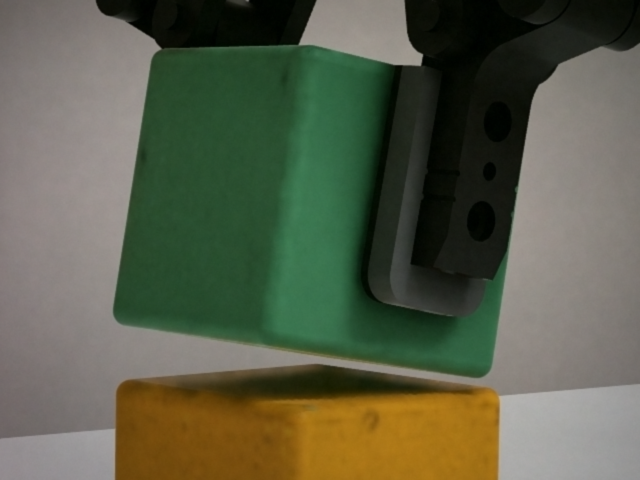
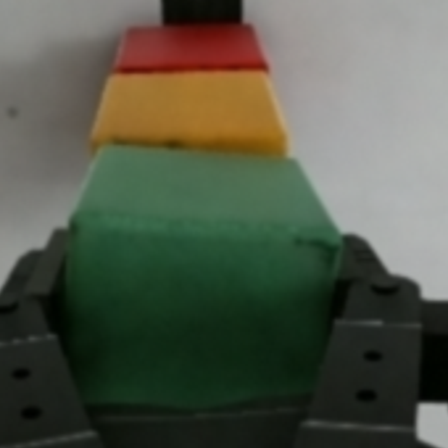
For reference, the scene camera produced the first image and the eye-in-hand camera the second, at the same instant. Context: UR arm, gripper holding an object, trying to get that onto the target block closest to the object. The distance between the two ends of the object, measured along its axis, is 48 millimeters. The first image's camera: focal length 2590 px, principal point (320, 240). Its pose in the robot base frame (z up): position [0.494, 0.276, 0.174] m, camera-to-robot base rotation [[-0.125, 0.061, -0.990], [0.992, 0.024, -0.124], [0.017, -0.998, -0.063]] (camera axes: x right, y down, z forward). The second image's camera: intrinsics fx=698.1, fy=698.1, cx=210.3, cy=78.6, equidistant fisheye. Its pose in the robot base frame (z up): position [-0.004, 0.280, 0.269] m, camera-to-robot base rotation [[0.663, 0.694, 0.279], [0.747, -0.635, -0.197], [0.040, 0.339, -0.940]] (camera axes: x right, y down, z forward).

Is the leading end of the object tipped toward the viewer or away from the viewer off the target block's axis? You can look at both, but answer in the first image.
toward
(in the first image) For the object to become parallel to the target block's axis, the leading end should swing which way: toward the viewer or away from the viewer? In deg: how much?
7 degrees away
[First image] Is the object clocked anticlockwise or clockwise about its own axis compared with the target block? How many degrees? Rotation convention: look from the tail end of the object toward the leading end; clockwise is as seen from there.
6 degrees clockwise
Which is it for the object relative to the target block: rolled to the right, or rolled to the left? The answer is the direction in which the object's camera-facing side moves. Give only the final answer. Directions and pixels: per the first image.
left
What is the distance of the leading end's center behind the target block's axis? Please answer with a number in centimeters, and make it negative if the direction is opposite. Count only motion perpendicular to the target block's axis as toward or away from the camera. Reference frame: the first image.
-0.14
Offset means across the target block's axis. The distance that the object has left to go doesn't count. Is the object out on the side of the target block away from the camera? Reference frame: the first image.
No
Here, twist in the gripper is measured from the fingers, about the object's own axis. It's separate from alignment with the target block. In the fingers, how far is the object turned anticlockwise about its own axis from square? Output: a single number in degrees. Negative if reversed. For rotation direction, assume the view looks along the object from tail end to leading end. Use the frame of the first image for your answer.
-7
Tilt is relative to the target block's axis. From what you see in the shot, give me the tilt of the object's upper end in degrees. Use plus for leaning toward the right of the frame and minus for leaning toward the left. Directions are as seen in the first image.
8°
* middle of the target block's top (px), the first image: (307, 383)
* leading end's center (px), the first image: (298, 352)
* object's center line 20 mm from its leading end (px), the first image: (315, 234)
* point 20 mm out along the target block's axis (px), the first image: (309, 264)
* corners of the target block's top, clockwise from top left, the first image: (112, 378), (317, 361), (503, 387), (296, 408)
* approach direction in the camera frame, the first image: [-0.02, 1.00, 0.06]
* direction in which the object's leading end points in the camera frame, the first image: [-0.15, 0.99, -0.05]
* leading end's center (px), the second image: (192, 243)
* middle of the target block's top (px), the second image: (192, 224)
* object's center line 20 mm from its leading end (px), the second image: (194, 280)
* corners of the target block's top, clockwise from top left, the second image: (89, 141), (288, 134), (283, 294), (106, 300)
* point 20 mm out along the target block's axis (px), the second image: (193, 271)
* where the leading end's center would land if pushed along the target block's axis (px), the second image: (192, 231)
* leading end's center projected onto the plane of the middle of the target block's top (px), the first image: (297, 383)
